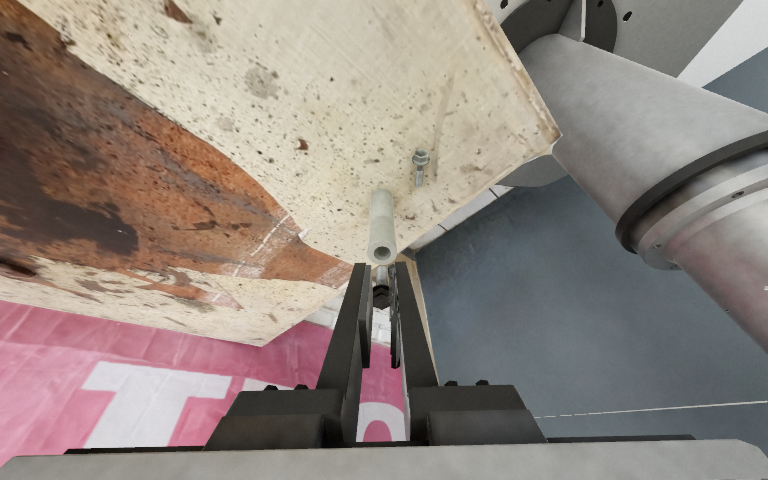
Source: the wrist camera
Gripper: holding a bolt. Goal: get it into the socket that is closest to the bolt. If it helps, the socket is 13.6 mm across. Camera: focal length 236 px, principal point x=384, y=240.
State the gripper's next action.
Swing the bolt's back end 10 degrees away from the camera, pivoting on its leading end. Shift the bolt 2.9 mm towards the camera. Then guide it straight in.
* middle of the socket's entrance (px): x=382, y=253
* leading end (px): x=382, y=270
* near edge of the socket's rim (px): x=382, y=246
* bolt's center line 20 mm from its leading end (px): x=381, y=285
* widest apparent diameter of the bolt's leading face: 11 px
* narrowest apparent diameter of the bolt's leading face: 9 px
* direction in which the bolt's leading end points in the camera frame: [0.00, -0.38, 0.93]
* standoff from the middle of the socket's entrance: 17.1 mm
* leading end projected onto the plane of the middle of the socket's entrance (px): x=381, y=256
